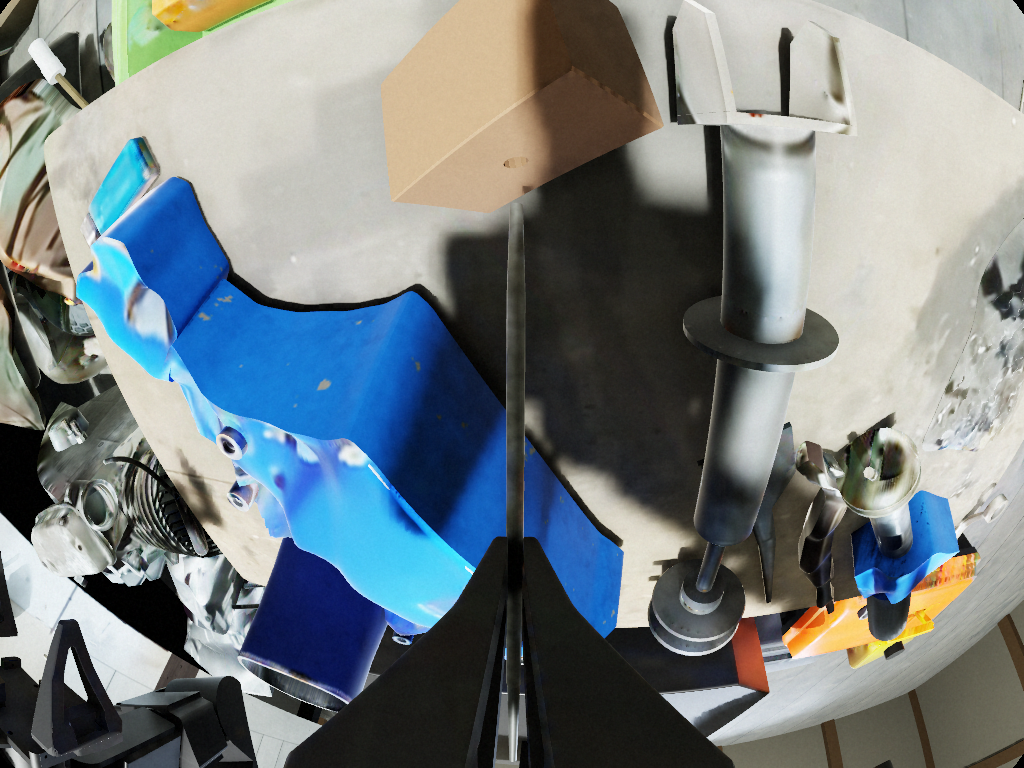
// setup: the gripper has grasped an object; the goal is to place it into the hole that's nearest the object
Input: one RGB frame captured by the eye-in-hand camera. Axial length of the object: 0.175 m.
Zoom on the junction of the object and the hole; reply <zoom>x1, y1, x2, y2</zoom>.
<zoom>420, 150, 620, 350</zoom>
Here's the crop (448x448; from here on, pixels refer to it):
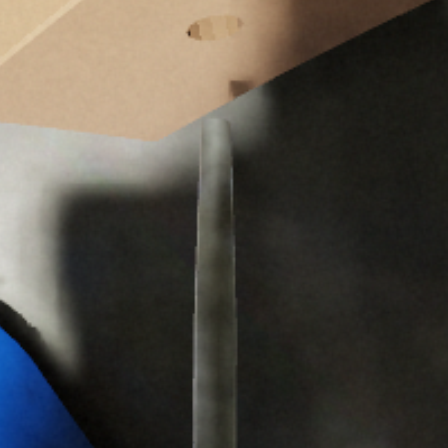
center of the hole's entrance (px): [214, 27]
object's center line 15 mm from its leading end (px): [215, 263]
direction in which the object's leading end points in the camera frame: [0.00, -0.99, -0.11]
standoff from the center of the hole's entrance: 11.2 mm
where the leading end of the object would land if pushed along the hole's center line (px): [197, 29]
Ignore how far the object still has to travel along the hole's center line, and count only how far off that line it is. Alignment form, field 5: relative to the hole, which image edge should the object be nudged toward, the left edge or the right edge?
Right edge
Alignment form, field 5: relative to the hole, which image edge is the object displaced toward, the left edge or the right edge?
Left edge
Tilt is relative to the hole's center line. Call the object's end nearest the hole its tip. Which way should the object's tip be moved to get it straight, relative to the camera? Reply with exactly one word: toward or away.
away
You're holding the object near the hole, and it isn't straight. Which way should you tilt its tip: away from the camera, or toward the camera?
away
